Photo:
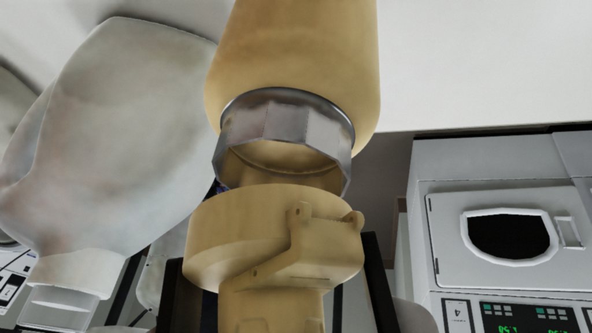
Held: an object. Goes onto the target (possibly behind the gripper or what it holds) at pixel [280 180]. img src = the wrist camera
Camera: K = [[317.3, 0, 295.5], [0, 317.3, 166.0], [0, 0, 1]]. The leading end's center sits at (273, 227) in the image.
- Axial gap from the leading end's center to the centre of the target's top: 21.6 mm
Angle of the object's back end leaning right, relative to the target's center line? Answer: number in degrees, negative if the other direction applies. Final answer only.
9
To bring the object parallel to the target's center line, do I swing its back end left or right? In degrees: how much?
9 deg left
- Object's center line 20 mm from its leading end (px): (274, 274)
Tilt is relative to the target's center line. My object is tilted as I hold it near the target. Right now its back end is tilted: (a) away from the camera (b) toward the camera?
b
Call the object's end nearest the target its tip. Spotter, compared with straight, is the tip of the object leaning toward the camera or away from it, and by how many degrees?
Away from the camera, 4°
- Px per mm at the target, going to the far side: 1.1
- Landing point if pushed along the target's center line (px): (280, 183)
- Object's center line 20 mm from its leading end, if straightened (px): (266, 274)
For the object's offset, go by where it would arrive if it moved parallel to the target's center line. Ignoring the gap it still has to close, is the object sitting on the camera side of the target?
No
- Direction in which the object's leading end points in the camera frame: [-0.06, -0.81, 0.58]
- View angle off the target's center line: 61 deg
